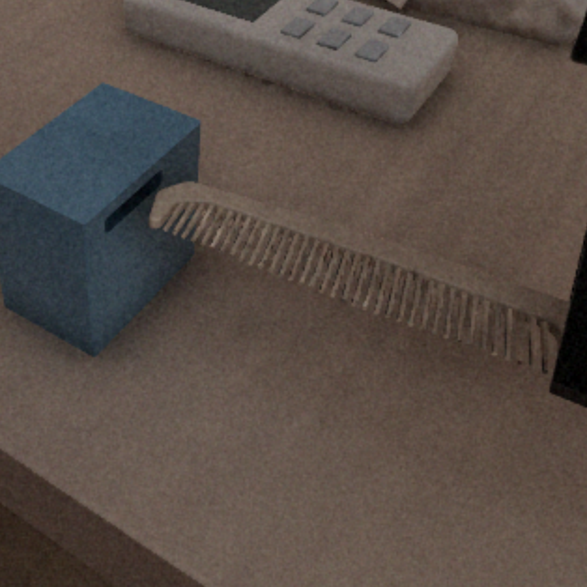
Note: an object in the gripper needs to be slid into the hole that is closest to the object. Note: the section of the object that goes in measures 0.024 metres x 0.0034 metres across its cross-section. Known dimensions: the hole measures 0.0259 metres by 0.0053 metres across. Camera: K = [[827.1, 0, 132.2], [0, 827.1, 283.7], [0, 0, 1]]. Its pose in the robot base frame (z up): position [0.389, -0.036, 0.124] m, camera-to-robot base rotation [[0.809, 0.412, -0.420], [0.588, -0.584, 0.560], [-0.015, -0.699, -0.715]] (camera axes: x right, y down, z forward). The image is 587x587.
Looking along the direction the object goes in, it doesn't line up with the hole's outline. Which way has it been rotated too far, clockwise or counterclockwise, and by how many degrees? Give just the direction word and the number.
clockwise 9
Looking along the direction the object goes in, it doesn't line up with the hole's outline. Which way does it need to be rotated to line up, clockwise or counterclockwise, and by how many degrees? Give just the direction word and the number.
counterclockwise 9
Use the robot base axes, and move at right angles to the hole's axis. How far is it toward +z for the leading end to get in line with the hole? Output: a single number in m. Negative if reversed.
-0.0031
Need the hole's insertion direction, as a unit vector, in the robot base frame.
[-1.00, 0.00, 0.00]
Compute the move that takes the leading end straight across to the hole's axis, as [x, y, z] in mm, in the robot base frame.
[0.0, -2.0, -3.1]
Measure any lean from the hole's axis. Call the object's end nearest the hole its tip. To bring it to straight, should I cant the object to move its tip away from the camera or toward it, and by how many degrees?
Tip away from the camera, 5°
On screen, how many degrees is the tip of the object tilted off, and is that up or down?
4°, down
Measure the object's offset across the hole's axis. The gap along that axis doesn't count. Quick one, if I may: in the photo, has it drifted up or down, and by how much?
Up, 3.6 mm
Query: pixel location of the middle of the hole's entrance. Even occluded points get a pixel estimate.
[134, 201]
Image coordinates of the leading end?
[156, 196]
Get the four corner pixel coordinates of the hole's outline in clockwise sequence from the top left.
[104, 220], [162, 168], [161, 183], [105, 235]
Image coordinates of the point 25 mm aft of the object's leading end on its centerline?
[243, 227]
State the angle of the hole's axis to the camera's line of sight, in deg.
63
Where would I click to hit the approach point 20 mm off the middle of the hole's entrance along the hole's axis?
[197, 230]
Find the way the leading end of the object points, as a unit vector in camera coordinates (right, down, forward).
[-0.87, -0.36, 0.35]
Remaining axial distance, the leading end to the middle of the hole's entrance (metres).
0.0058 m
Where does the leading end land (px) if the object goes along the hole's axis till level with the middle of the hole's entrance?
[138, 188]
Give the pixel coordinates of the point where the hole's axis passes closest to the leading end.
[152, 209]
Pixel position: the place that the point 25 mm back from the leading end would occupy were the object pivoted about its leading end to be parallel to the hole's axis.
[239, 233]
